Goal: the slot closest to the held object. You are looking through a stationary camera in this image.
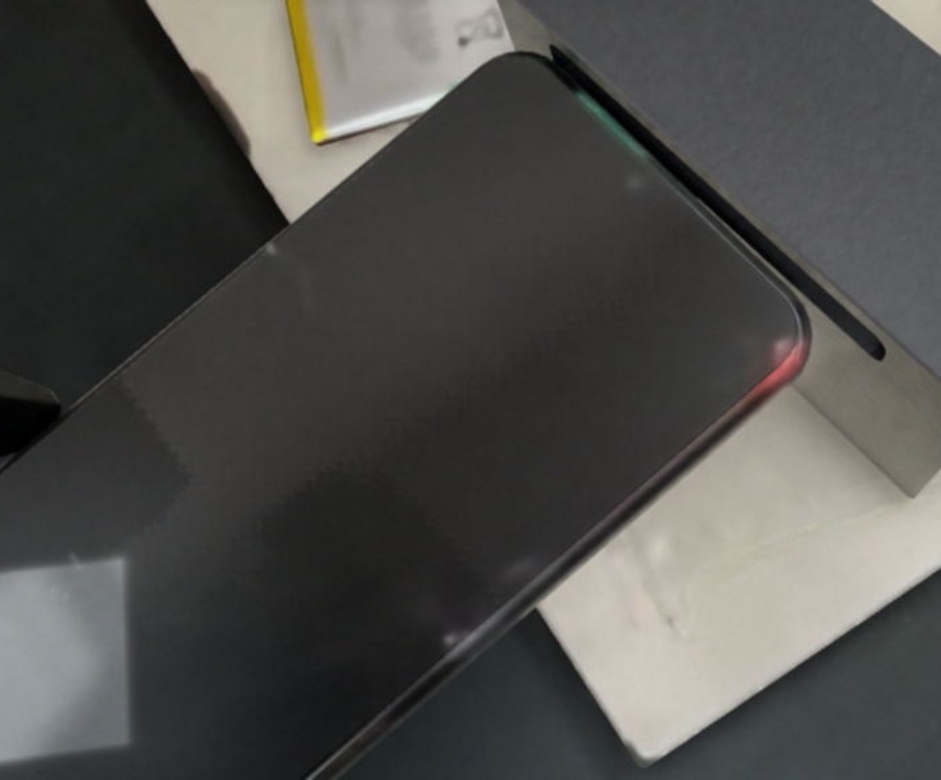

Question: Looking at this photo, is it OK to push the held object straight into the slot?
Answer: No. Tilt the held object's rear end 2° down in the image, pivoting on its leading end. Move the held object 6 mm down in the image and 2 mm away from the camera. Then guide it straight in.
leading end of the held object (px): (672, 179)
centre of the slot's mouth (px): (707, 195)
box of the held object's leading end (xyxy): [539, 41, 819, 328]
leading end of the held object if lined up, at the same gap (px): (694, 207)
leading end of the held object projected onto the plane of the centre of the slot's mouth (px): (685, 167)
